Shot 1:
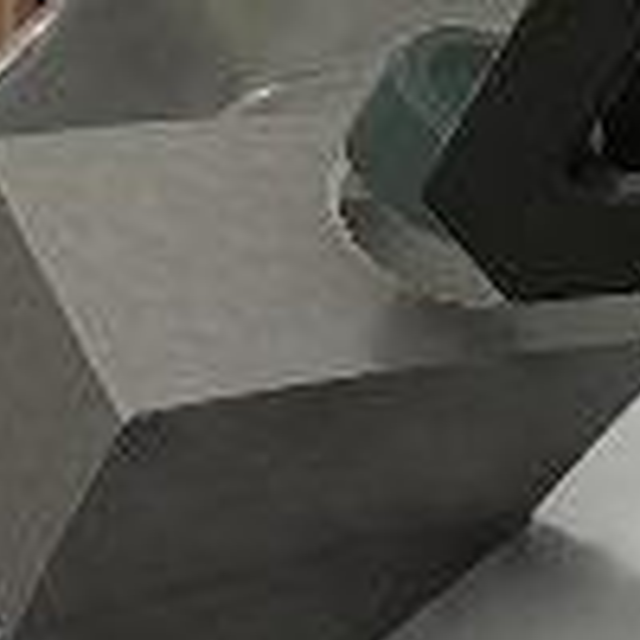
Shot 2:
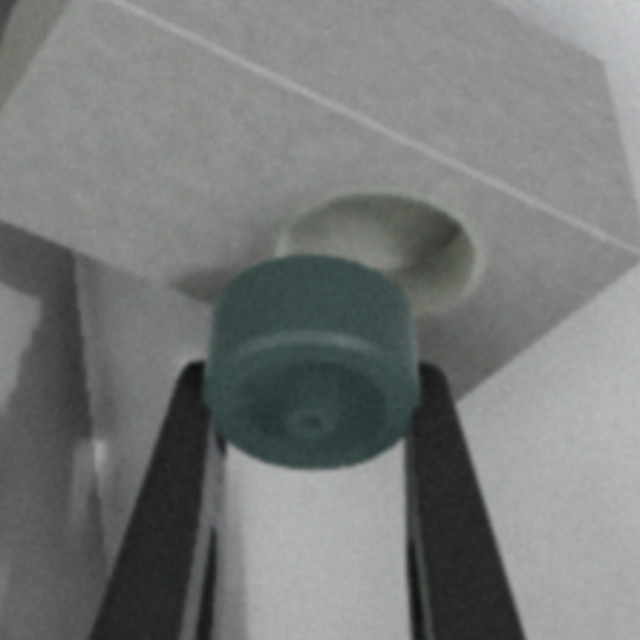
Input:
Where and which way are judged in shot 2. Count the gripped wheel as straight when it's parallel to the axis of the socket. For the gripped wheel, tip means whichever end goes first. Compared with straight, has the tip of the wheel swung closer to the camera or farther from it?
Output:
farther
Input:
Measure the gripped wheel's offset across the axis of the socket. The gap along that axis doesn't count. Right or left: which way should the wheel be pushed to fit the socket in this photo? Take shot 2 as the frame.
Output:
It should be pushed to the right.
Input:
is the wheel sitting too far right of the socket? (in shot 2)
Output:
no
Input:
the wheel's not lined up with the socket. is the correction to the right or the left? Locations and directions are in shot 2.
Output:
to the right
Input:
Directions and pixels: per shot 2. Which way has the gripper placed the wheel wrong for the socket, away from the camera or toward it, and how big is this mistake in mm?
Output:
Toward the camera, 1.8 mm.
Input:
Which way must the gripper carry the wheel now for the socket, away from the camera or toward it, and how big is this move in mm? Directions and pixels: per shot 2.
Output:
Away from the camera, 1.8 mm.
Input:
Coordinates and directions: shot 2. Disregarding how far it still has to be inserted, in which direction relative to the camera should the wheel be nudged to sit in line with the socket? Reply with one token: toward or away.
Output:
away
